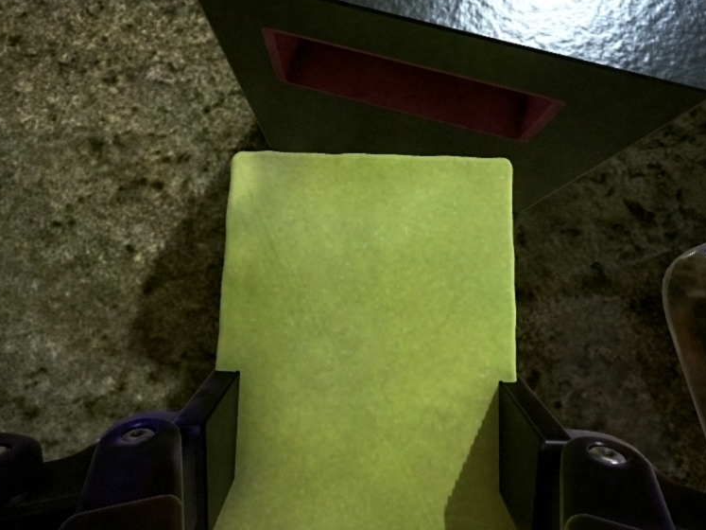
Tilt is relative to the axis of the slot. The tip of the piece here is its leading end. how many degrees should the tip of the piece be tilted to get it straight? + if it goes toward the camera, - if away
+2°
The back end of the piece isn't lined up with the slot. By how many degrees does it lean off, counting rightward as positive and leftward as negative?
+13°
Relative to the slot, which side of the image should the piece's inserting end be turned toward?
Right
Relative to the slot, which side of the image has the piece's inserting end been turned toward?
Left
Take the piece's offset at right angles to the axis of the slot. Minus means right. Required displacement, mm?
-3.8 mm
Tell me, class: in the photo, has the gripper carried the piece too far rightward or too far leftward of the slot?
It has carried it too far leftward.
